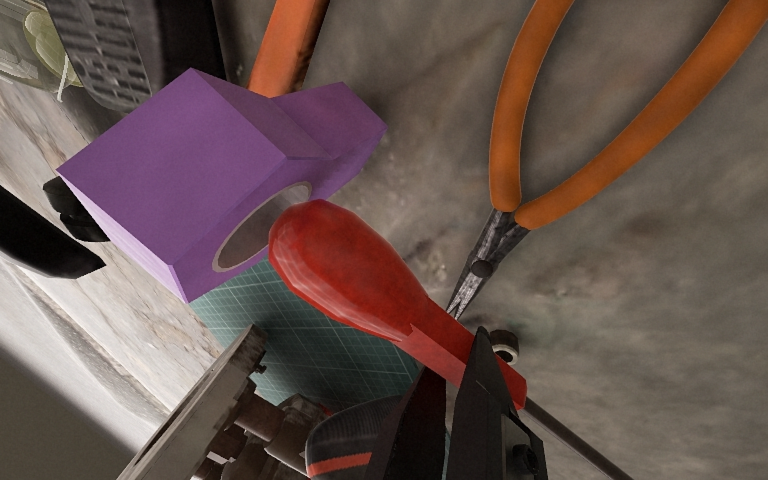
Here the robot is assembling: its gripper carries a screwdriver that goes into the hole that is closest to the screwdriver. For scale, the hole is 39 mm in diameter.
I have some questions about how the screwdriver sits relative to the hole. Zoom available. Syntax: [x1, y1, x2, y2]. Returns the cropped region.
[110, 30, 550, 470]
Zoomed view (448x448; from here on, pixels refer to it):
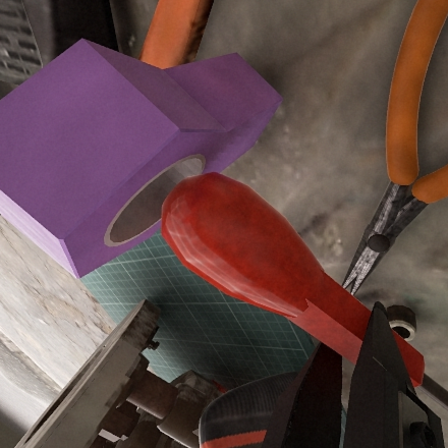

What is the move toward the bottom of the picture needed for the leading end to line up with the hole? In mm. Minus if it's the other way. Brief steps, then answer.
Leading end at x=176, y=192, hole at x=161, y=200
Gap along the axis ≈ 2.3 mm
Pushed straight in, it lands at x=171, y=187
Its miss has a component of 16.1 px toward the top of the picture
Scale that way ≈ 3.0 px/mm
Offset = 16.1 / 3.0 = 5.4 mm
Answer: 5.4

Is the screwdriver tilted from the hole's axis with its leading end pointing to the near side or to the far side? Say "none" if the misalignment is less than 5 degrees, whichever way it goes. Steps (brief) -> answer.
If it were straight, the screwdriver would be seen about 75° from end-on
It's seen about 78° from end-on
Its rear end leans 78 - 75 = 3° to the far side, so its leading end points to the near side
Answer: none

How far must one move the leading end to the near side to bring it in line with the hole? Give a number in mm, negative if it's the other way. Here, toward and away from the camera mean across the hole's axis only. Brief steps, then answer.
Leading end at x=176, y=192, hole at x=161, y=200
Gap along the axis ≈ 2.3 mm
Pushed straight in, it lands at x=171, y=187
Its miss has a component of 2.2 px to the near side
Scale that way ≈ 0.84 px/mm
Offset = 2.2 / 0.84 = 2.6 mm
Answer: -2.6
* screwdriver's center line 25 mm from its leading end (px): x=234, y=237
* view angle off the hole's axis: 74 degrees
